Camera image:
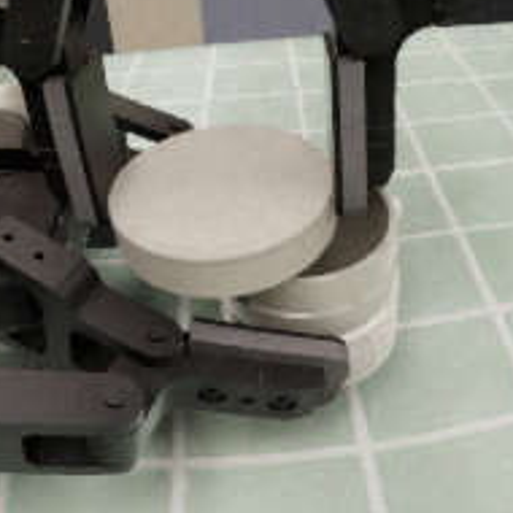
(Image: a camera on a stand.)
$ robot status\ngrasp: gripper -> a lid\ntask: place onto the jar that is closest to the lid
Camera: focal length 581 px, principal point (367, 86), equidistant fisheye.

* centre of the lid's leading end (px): (226, 219)
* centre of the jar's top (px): (303, 214)
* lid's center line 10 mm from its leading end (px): (219, 185)
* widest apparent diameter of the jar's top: 187 px
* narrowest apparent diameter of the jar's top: 119 px
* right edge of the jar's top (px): (395, 202)
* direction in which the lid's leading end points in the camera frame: [0.01, 0.90, 0.44]
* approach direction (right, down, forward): [-0.01, 0.89, 0.45]
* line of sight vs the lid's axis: 52°
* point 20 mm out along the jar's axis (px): (298, 146)
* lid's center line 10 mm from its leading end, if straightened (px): (220, 185)
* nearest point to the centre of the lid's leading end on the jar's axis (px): (302, 209)
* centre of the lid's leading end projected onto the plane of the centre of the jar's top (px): (227, 224)
